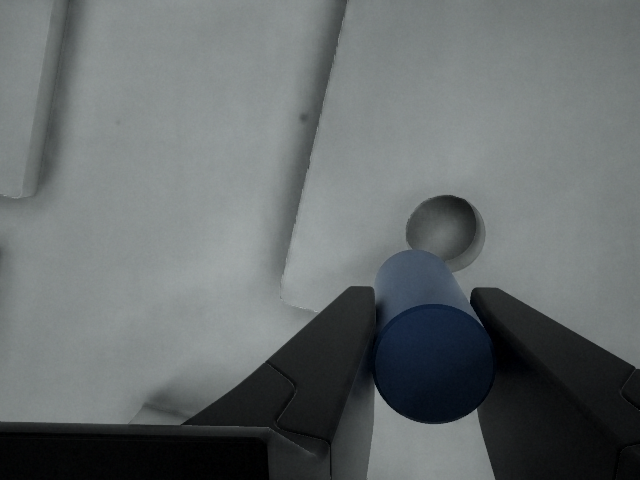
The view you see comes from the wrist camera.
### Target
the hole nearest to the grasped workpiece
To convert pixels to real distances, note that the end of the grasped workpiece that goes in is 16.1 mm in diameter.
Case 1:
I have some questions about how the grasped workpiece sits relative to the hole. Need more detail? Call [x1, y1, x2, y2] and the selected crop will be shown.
[270, 120, 580, 430]
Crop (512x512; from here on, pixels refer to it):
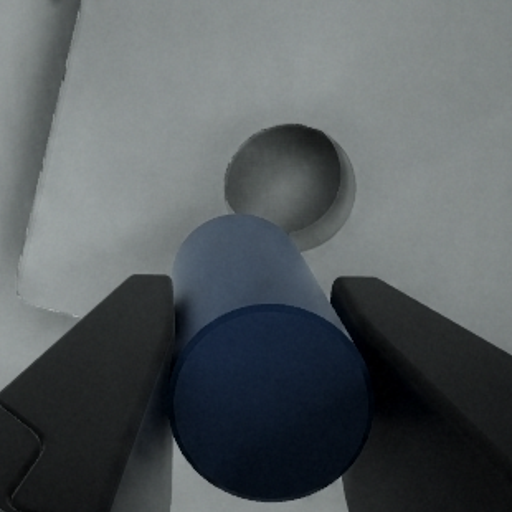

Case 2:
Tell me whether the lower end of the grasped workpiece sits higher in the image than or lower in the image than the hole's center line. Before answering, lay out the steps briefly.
Leading end at (238, 278), hole at (289, 189)
Gap along the axis ≈ 12.8 mm
Pushed straight in, it lands at (233, 257)
Its miss has a component of 69.1 px down in the image
Scale that way ≈ 7.53 px/mm
Offset = 69.1 / 7.53 = 9.2 mm
So: lower

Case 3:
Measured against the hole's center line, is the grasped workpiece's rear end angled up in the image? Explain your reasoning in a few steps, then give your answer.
Leading end at (238, 278)
30 mm back along its center line: (253, 340)
If it were straight, that would be at (252, 349)
The difference has a component of 8.5 px up in the image
At about 10.22 px/mm, that's 8.5 / 10.22 = 0.8 mm
Its rear end leans asin(0.8 / 30) = 2° that way, so its leading end points down in the image
So: yes

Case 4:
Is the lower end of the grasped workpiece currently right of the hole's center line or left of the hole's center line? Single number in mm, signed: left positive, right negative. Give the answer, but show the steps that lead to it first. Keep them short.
Leading end at (238, 278), hole at (289, 189)
Gap along the axis ≈ 12.8 mm
Pushed straight in, it lands at (233, 257)
Its miss has a component of 54.1 px left
Scale that way ≈ 7.72 px/mm
Offset = 54.1 / 7.72 = 7.0 mm
So: 7.0

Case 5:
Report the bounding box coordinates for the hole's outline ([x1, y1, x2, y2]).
[224, 124, 354, 252]

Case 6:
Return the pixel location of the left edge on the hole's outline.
(223, 188)

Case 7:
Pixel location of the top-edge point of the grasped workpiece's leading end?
(239, 212)

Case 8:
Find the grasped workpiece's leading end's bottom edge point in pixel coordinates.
(236, 343)

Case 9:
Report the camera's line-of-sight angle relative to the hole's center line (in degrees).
10°
